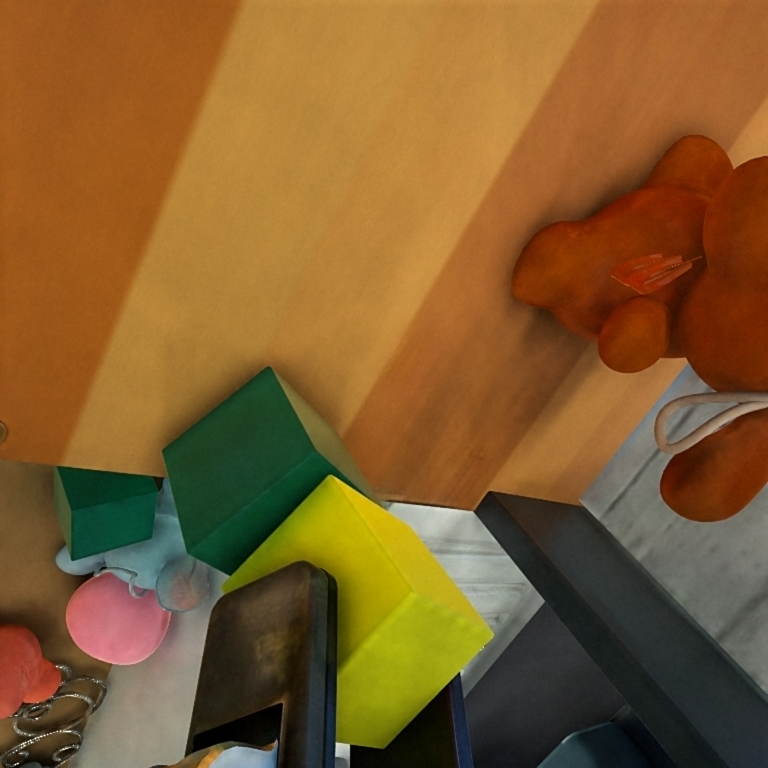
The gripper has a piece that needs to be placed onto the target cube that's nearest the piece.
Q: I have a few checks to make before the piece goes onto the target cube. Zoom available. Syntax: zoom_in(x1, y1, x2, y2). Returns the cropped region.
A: zoom_in(160, 380, 540, 760)
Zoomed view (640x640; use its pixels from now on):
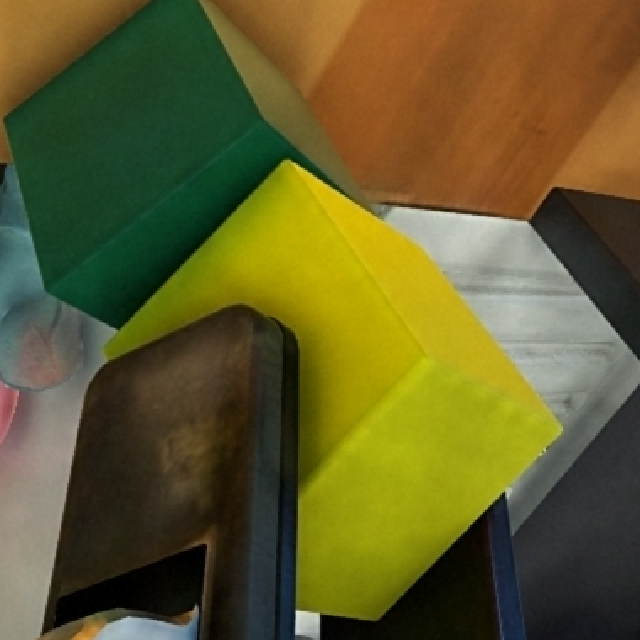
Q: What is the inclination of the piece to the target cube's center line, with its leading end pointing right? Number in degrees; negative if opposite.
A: -4
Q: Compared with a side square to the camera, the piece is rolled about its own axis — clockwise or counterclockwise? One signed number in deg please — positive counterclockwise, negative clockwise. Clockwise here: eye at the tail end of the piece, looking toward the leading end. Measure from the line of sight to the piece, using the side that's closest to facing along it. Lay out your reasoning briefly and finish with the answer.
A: Across its leading end, its midline runs from (188, 380) to (359, 204)
Square to the camera, that would run from (164, 363) to (377, 225)
So it's rolled about 21° counterclockwise
=> 21
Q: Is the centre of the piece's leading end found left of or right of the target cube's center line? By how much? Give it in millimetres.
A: 3.0 mm right
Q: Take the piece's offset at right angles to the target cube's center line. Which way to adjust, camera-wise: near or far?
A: Near.
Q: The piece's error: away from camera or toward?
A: Away from the camera.
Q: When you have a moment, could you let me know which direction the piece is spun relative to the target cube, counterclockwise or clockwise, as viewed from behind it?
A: Counterclockwise
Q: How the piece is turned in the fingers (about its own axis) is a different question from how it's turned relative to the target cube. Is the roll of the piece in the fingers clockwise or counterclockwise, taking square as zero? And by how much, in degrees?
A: 3 degrees counterclockwise
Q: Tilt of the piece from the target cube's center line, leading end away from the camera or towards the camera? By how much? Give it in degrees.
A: 2 degrees away
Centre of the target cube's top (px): (230, 260)
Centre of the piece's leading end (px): (273, 292)
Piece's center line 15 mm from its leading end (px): (331, 390)
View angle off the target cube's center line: 52 degrees
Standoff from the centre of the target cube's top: 1.9 mm
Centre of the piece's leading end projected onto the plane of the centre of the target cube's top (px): (268, 280)
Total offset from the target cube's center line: 7.2 mm
